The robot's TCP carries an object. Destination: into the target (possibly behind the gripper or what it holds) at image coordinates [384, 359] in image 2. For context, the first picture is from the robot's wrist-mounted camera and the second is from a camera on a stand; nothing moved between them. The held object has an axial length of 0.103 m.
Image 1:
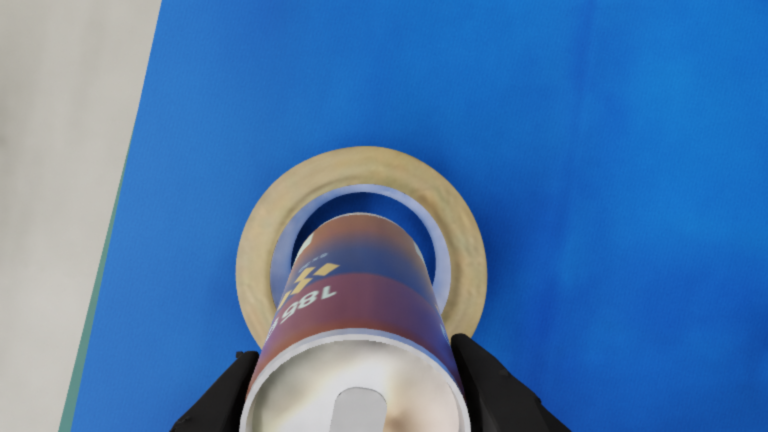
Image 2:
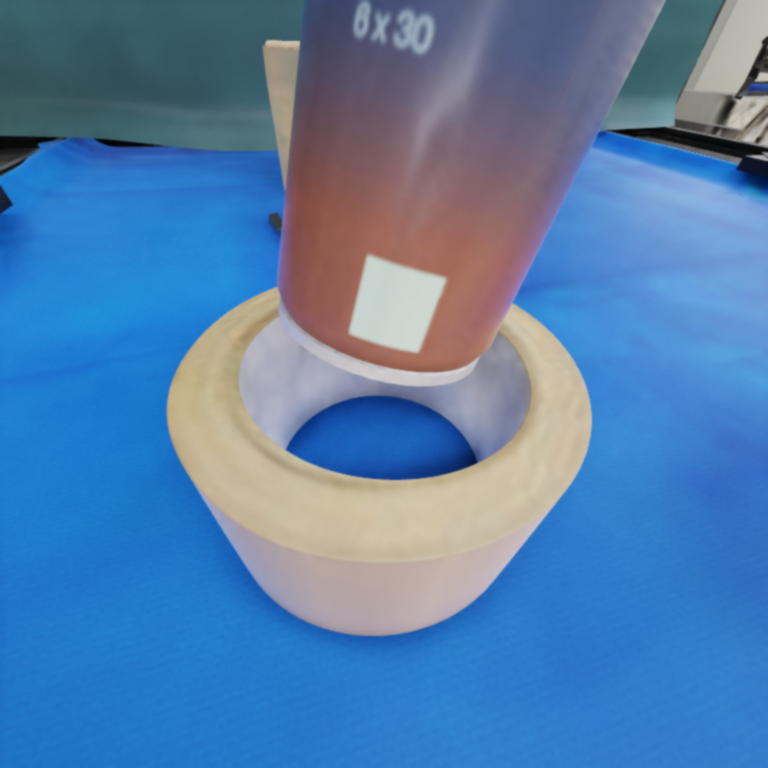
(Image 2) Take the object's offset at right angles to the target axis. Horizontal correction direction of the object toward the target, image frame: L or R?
R
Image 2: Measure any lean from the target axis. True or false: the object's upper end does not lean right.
false
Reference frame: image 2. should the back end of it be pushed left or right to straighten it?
left
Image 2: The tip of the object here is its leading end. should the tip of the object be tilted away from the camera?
yes
